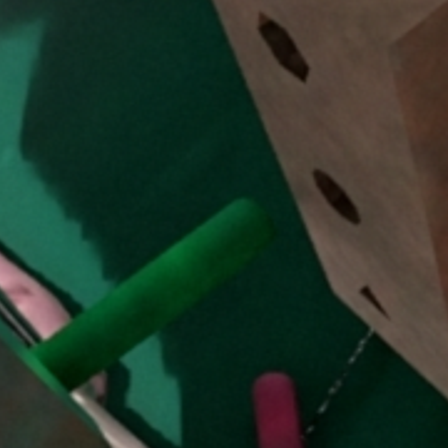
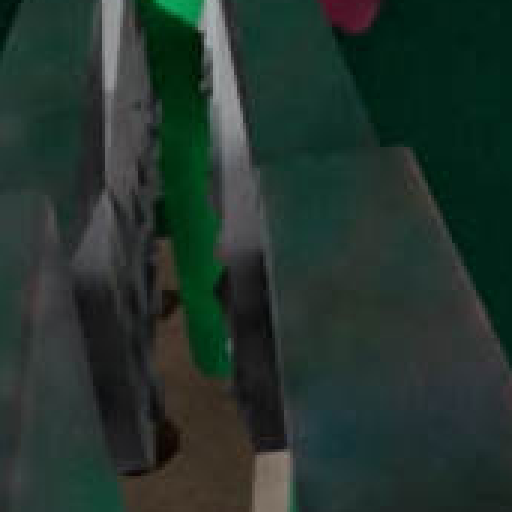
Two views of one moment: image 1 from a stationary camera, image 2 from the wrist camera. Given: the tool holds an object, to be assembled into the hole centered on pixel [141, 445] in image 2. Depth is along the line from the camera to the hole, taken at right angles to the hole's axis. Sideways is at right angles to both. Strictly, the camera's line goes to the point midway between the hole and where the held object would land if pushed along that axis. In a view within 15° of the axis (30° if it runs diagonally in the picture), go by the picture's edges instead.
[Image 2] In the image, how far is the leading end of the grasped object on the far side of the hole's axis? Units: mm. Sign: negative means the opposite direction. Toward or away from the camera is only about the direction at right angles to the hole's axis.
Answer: +4

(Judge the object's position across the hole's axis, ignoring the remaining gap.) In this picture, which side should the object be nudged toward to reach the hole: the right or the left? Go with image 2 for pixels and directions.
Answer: It should be nudged toward the left.

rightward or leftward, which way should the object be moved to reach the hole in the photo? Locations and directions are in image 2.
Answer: leftward

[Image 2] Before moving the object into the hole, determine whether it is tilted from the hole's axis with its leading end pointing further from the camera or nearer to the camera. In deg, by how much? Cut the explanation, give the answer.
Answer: further, 1 degree
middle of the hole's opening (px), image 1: (336, 197)
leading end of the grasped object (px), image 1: (264, 214)
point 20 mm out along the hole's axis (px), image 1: (165, 330)
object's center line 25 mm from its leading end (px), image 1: (66, 360)
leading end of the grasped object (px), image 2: (227, 361)
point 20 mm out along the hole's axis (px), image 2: (108, 277)
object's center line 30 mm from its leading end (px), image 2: (185, 90)
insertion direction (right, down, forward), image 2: [0.07, 0.84, 0.53]
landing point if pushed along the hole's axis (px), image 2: (232, 397)
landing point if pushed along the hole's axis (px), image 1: (299, 187)
